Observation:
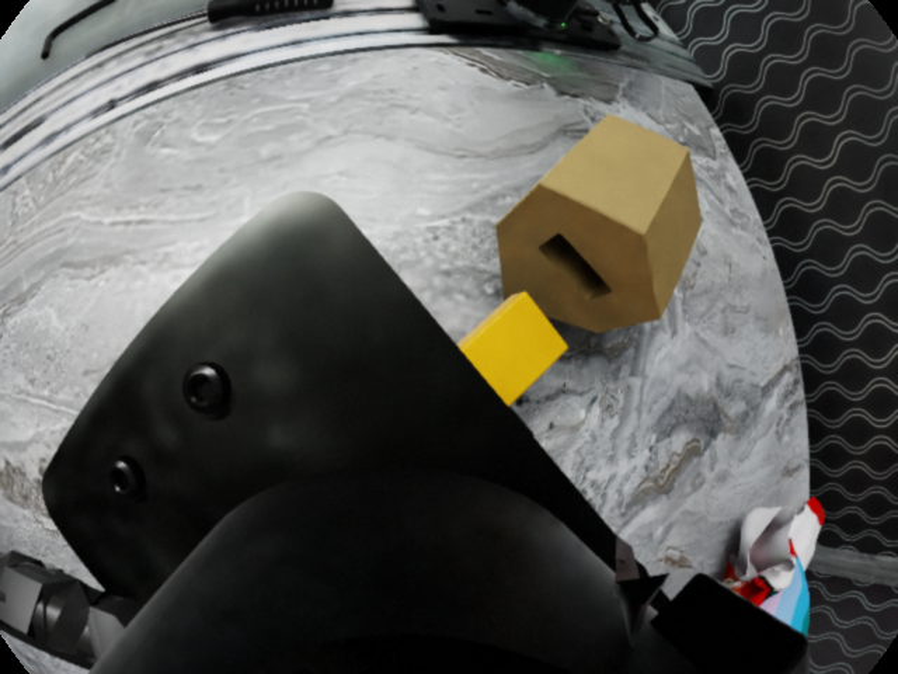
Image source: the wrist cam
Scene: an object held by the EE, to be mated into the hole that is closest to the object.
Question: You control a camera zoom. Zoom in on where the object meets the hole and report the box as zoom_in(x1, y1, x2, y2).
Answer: zoom_in(420, 200, 680, 460)
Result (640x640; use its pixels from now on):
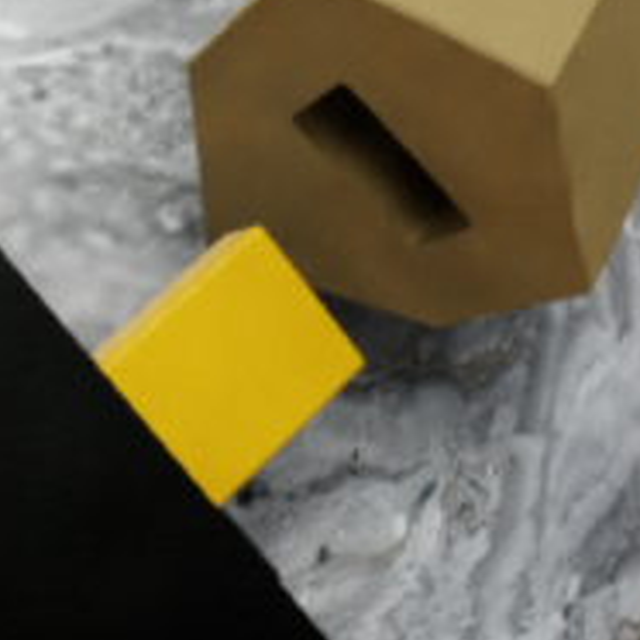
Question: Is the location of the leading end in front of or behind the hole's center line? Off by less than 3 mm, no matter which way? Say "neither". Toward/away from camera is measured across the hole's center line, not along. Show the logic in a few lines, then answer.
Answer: Leading end at [296, 296], hole at [380, 170]
Gap along the axis ≈ 17.1 mm
Pushed straight in, it lands at [350, 222]
Its miss has a component of 59.7 px away from the viewer
Scale that way ≈ 3.61 px/mm
Offset = 59.7 / 3.61 = 16.5 mm
So: Behind
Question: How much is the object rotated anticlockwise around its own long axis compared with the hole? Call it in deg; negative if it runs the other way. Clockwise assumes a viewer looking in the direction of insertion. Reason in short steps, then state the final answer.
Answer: Across its leading end, its midline runs from [242, 227] to [347, 362]
Matched to the hole, that would run from [241, 227] to [348, 362]
So it's rolled about 1° clockwise
So: -1
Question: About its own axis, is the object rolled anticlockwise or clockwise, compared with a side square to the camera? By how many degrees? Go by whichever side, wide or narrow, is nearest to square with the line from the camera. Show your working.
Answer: Across its leading end, its midline runs from [242, 227] to [347, 362]
Square to the camera, that would run from [235, 232] to [356, 360]
So it's rolled about 15° clockwise
So: 15° clockwise
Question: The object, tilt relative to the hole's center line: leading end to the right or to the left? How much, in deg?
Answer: 9° right
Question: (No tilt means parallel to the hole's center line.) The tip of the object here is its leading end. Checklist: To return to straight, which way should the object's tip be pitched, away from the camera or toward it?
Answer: The tip should be pitched 7° away from the camera.
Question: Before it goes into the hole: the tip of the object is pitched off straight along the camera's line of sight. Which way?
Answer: Toward the lens
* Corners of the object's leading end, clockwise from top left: [225, 232], [260, 221], [369, 363], [327, 361]
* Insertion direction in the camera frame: [0.62, -0.73, 0.29]
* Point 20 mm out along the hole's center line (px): [313, 262]
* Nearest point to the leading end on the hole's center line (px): [323, 248]
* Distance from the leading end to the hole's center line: 16.6 mm
